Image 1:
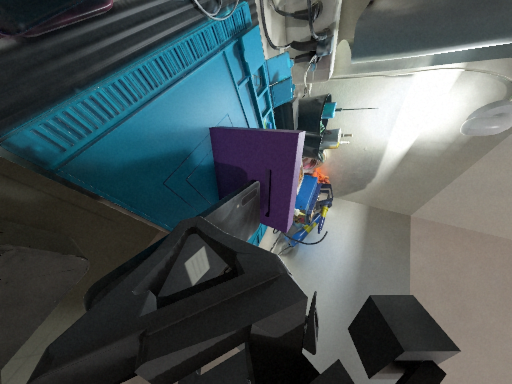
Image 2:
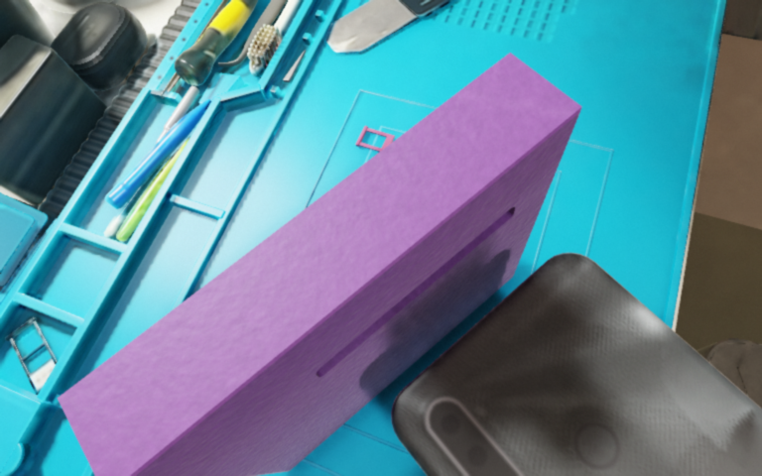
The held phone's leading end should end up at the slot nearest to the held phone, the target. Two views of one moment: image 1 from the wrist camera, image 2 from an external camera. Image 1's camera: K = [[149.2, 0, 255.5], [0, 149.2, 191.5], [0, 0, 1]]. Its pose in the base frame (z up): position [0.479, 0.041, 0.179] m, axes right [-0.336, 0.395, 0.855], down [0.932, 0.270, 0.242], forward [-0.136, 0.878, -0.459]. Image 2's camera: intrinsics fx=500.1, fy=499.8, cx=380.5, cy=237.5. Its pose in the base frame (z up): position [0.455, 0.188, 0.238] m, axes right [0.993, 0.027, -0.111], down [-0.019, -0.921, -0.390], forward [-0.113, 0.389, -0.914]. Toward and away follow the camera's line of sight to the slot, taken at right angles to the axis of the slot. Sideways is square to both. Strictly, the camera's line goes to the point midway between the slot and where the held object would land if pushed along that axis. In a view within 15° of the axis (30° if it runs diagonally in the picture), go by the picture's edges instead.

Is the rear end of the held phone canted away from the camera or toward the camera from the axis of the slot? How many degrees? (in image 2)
0°
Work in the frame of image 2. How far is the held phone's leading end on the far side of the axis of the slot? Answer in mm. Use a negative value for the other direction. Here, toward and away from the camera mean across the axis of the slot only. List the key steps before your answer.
Image 2: leading end at (476, 323), slot at (420, 289)
Image 1: leading end at (258, 203), slot at (267, 194)
Let g be the gap along the axis, d the offset away from image 2's camera, and s the offset to the right in image 2
s ≈ 5.3 mm
In image 2 it looks 18.3 mm out along the axis: 0.97 g + 0.25 d = 18.3
In image 1 it looks 0.1 mm across the axis (down is positive): -0.65 d + 0.76 s = 0.1
Solving: g = 17.3 mm, d = 6.0 mm
=> 6.0
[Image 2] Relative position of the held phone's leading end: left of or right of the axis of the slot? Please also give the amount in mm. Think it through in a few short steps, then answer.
Leading end at (476, 323), slot at (420, 289)
Gap along the axis ≈ 17.4 mm
Pushed straight in, it lands at (436, 280)
Its miss has a component of 17.9 px right
Scale that way ≈ 3.36 px/mm
Offset = 17.9 / 3.36 = 5.3 mm
=> right, 5.3 mm
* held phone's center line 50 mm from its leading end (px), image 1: (235, 225)
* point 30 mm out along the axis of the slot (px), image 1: (256, 205)
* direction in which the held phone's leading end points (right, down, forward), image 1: [0.51, -0.41, 0.75]
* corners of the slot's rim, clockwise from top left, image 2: (313, 373), (516, 203), (512, 216), (320, 377)
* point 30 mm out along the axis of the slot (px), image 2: (493, 369)
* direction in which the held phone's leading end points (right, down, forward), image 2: [-0.63, -0.68, 0.37]
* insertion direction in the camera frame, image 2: [-0.63, -0.68, 0.37]
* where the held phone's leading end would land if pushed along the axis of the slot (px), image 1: (264, 197)
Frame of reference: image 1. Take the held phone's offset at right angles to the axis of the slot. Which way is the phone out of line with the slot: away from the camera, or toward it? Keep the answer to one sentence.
It is out of line away from the camera.
